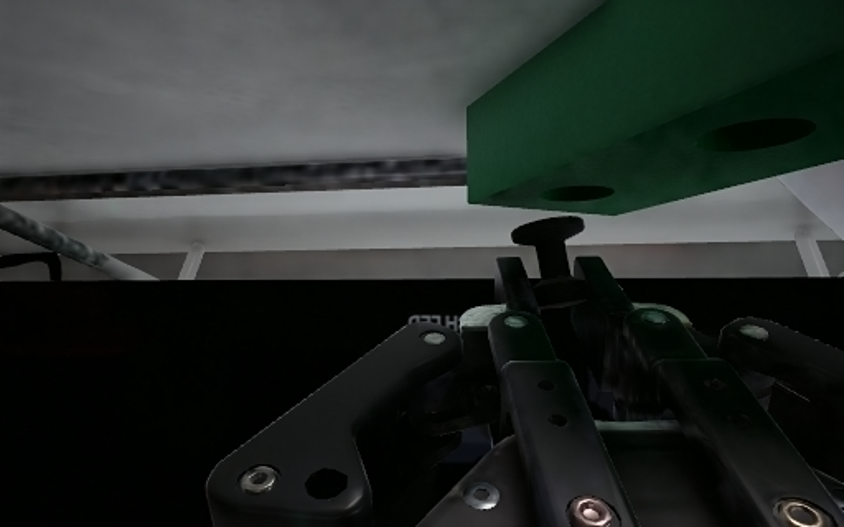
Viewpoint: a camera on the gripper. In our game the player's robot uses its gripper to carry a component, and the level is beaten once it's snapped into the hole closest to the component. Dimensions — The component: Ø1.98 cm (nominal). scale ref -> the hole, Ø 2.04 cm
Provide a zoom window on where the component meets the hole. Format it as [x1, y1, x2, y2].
[450, 140, 680, 370]
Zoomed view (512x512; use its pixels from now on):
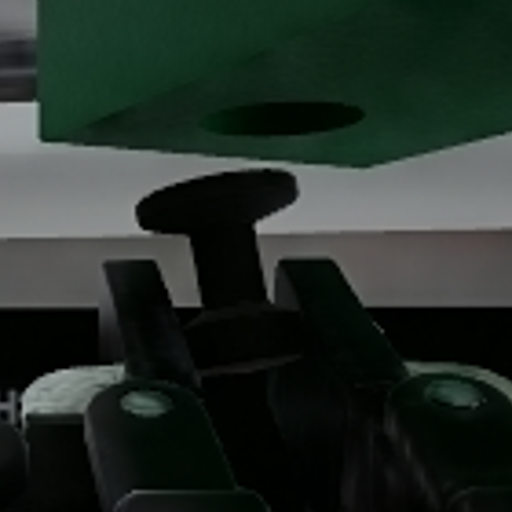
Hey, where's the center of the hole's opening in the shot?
[280, 120]
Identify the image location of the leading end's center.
[213, 189]
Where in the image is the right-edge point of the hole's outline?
[365, 115]
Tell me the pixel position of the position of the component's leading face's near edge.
[210, 172]
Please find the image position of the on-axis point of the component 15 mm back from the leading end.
[236, 308]
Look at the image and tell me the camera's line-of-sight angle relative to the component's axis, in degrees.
79
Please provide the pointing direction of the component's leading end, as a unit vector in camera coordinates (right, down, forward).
[-0.14, -0.97, 0.17]
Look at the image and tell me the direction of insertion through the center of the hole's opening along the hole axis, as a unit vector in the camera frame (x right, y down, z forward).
[0.00, -1.00, 0.10]
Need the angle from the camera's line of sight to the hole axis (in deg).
78
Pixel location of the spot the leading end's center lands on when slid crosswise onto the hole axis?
[282, 193]
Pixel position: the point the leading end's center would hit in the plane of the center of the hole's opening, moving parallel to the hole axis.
[212, 115]
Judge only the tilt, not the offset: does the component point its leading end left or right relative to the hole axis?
Left
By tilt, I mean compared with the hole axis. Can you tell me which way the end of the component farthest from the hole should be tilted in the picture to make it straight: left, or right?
Left
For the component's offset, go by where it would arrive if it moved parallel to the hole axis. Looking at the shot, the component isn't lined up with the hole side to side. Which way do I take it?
Right
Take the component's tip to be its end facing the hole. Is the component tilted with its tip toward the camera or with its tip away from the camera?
It's tilted 2° with its tip away from the camera.
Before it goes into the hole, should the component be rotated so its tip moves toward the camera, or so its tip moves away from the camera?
It should be rotated so its tip moves toward the camera.
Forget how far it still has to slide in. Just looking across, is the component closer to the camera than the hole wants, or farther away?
closer
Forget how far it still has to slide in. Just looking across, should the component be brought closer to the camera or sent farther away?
farther away
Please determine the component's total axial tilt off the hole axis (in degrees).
9
